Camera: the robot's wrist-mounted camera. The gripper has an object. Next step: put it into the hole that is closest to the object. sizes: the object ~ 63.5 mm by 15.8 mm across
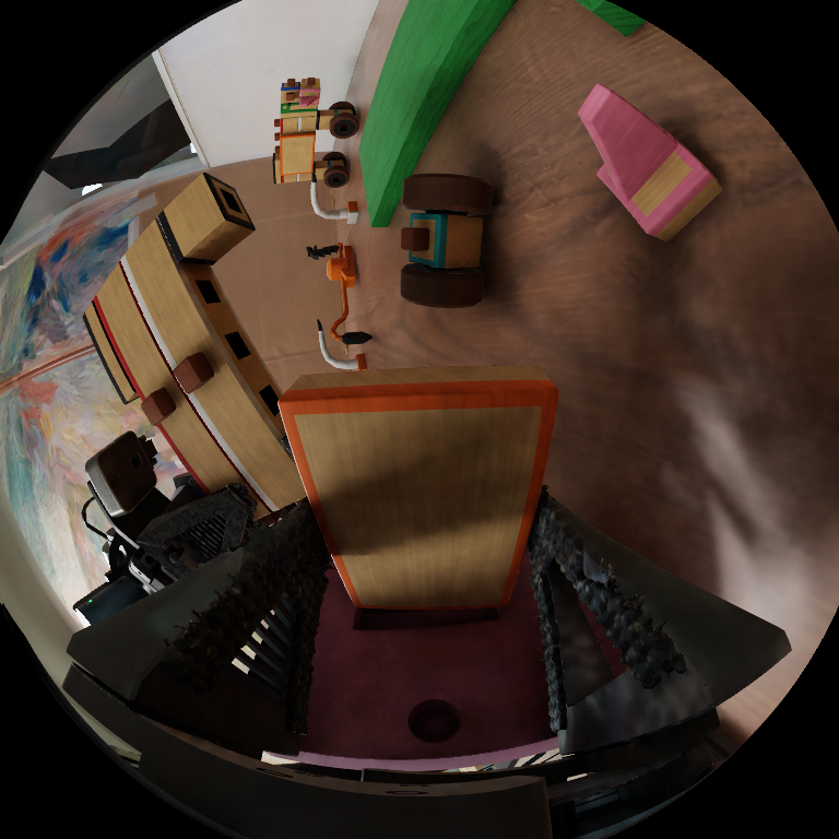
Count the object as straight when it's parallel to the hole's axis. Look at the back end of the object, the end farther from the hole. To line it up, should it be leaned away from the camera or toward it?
Away
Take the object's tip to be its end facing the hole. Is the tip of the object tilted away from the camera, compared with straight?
Yes
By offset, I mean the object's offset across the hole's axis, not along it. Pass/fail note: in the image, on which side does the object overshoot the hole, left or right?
Right
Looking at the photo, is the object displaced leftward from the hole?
No
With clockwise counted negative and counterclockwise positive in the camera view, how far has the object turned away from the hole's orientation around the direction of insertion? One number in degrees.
-5°
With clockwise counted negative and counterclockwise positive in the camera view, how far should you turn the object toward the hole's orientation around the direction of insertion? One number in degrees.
+5°
